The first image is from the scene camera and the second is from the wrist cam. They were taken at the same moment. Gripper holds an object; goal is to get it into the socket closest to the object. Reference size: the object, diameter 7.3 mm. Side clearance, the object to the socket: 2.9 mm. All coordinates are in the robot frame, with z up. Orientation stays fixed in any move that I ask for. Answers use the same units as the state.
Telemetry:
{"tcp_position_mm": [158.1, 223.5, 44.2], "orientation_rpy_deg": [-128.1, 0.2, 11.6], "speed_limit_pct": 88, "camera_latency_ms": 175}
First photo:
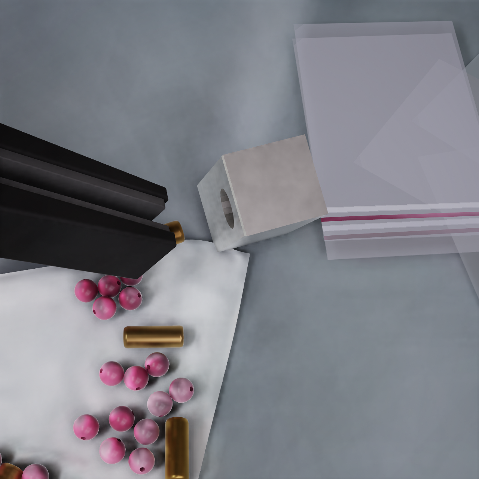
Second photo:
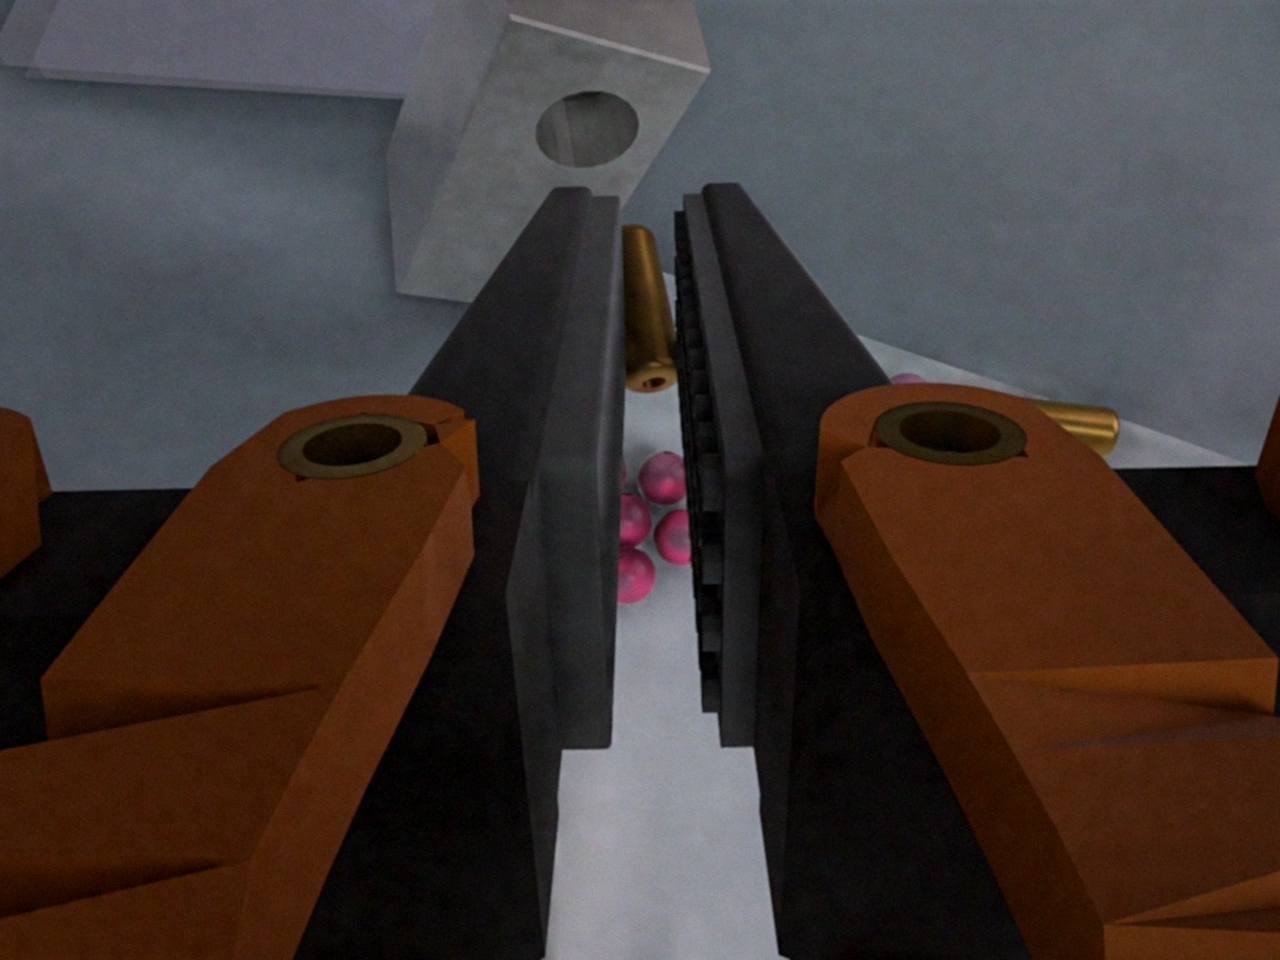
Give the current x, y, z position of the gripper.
[158.1, 223.5, 44.2]

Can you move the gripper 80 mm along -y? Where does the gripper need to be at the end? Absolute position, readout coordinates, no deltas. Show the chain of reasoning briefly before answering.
Now at [158.1, 223.5, 44.2]
Move by [0.0, -80.0, 0.0]
x: 158.1 + 0.0 = 158.1
y: 223.5 - 80.0 = 143.5
z: 44.2 + 0.0 = 44.2
=> [158.1, 143.5, 44.2]
